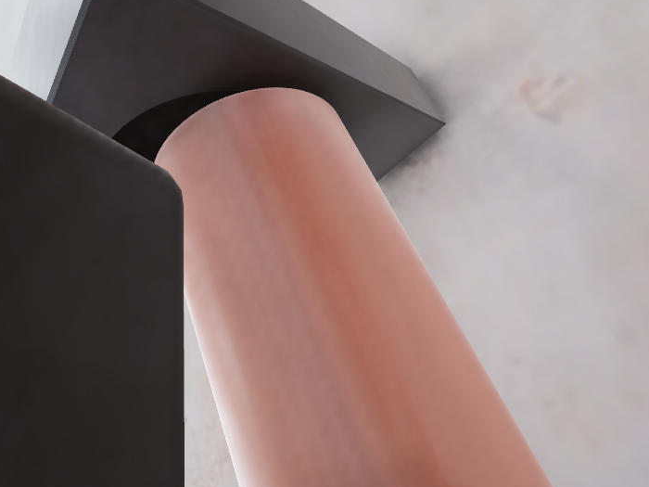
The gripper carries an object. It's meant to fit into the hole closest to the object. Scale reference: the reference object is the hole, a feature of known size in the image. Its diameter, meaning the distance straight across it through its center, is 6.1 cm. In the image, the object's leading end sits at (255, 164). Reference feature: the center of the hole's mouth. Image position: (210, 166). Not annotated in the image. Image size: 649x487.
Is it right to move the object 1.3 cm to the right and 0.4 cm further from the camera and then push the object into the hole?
No. That move goes the wrong way. Tilt the object's tail end 4° further from the camera, pivoting on its leading end. Move the object 1.3 cm to the left and 0.4 cm further from the camera. Then push it straight in.
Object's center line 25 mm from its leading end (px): (284, 233)
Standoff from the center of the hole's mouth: 0.7 cm
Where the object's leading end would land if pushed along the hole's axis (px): (247, 145)
